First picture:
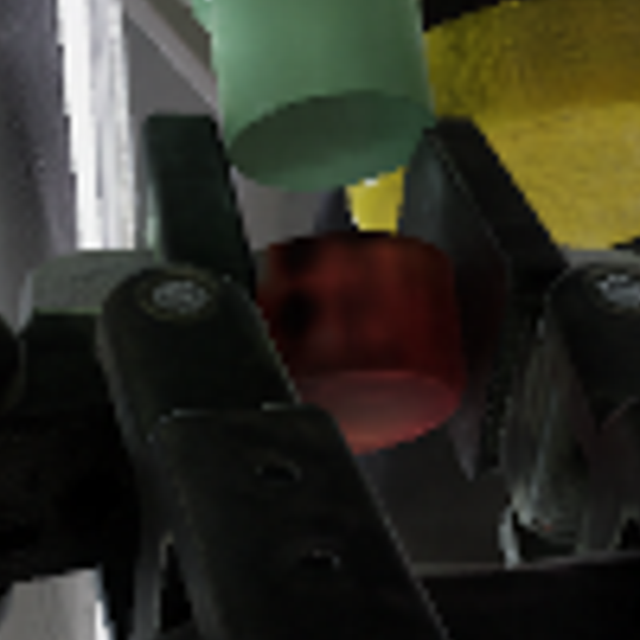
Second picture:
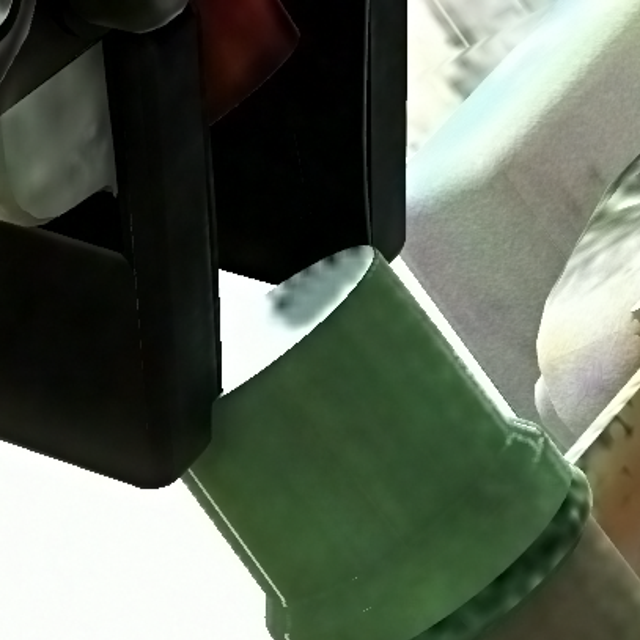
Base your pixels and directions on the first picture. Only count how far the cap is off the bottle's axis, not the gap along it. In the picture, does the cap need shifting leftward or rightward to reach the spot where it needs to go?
It needs shifting rightward.
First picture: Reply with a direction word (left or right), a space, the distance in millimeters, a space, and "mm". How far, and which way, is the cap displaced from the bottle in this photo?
left 2.3 mm
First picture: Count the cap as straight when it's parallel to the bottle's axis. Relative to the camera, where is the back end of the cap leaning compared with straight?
Toward the camera
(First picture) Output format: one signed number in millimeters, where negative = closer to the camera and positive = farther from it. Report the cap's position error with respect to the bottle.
-3.1
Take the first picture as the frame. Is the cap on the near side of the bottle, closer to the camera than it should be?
Yes
